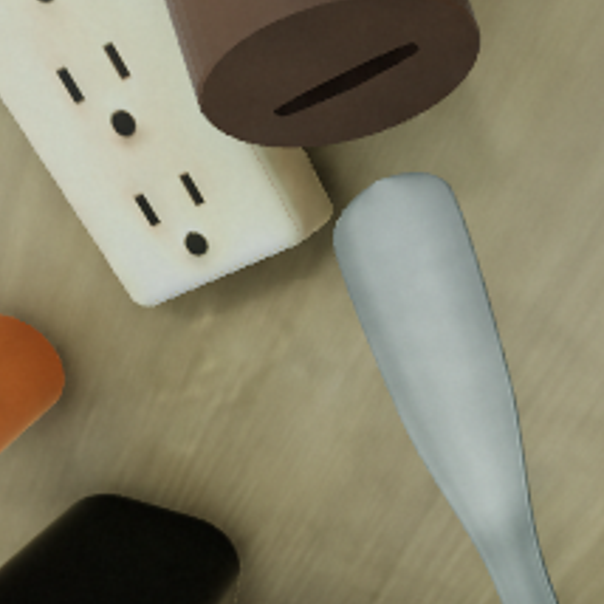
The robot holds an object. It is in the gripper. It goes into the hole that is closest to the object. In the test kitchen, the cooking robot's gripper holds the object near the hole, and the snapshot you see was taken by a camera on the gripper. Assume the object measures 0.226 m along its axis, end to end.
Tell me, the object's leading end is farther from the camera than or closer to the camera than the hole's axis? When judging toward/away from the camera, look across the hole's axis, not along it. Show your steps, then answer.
Leading end at [380, 181], hole at [346, 81]
Gap along the axis ≈ 15.4 mm
Pushed straight in, it lands at [350, 93]
Its miss has a component of 12.3 px farther from the camera
Scale that way ≈ 3.0 px/mm
Offset = 12.3 / 3.0 = 4.1 mm
So: Farther
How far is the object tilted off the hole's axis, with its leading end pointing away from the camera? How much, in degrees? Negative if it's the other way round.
2
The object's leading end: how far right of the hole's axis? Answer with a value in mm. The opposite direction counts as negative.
0.0
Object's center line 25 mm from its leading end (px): [430, 325]
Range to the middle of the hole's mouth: 14.7 cm
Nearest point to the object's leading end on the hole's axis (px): [376, 172]
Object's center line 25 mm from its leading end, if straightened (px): [428, 327]
